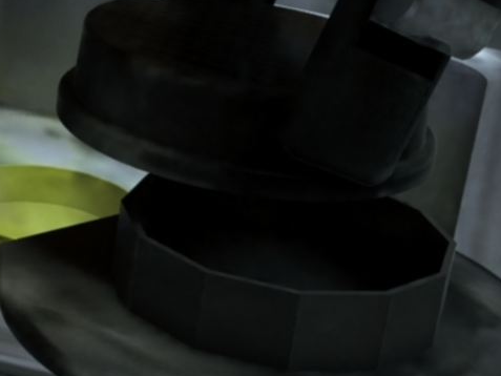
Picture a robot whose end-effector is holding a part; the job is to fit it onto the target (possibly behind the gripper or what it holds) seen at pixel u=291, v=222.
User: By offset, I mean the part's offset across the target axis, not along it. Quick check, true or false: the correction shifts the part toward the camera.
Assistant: True

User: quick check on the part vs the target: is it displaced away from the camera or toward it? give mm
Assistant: away from the camera, 18 mm

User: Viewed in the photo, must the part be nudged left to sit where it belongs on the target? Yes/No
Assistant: No
